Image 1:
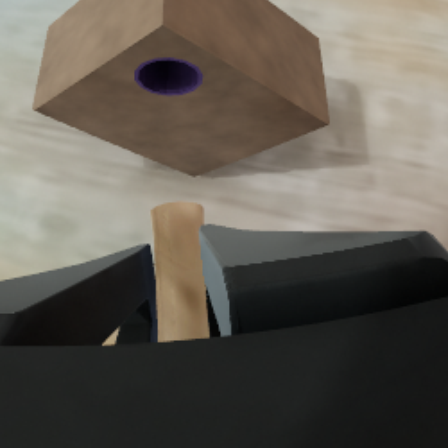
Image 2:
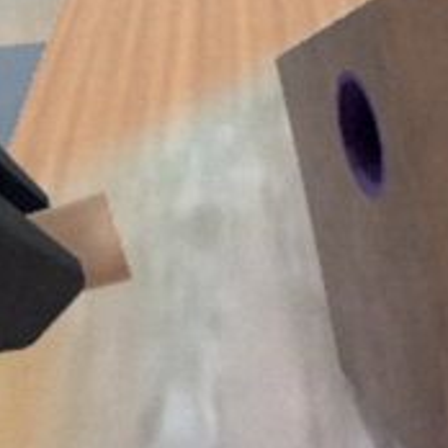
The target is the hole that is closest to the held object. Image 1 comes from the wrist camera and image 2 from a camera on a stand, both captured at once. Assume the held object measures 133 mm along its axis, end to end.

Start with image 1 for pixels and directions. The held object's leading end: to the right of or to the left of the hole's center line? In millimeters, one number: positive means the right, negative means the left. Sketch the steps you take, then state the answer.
Leading end at [176, 211], hole at [168, 77]
Gap along the axis ≈ 31.8 mm
Pushed straight in, it lands at [182, 87]
Its miss has a component of 13.9 px to the right
Scale that way ≈ 4.12 px/mm
Offset = 13.9 / 4.12 = 3.4 mm
Answer: 3.4
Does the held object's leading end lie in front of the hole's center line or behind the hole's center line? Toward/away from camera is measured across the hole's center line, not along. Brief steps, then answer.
Image 1: leading end at [176, 211], hole at [168, 77]
Image 2: leading end at [118, 234], hole at [359, 135]
Let g be the gap along the axis, d the offset away from image 1's camera, and s the offset to the right in image 1
s ≈ 3.4 mm
In image 1 it looks 29.0 mm out along the axis: 0.84 g + 0.54 d - 0.01 s = 29.0
In image 2 it looks 5.2 mm across the axis (down is positive): 0.61 d + 0.8 s = 5.2
Solving: g = 32.0 mm, d = 4.1 mm
Answer: behind
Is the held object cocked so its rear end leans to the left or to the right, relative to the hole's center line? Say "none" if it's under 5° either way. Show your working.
Leading end at [176, 211]
20 mm back along its center line: [183, 300]
If it were straight, that would be at [171, 300]
The difference has a component of 11.2 px to the right
At about 4.85 px/mm, that's 11.2 / 4.85 = 2.3 mm
Its rear end leans asin(2.3 / 20) = 7° that way, so its leading end points to the left
Answer: right
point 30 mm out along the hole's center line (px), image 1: [162, 195]
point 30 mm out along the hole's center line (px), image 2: [123, 190]
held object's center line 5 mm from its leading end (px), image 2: [80, 246]
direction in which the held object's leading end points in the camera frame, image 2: [0.94, -0.29, 0.17]
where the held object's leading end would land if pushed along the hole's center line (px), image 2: [365, 175]
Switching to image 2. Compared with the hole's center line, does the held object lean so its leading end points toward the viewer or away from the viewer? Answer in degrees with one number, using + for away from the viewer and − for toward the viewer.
4
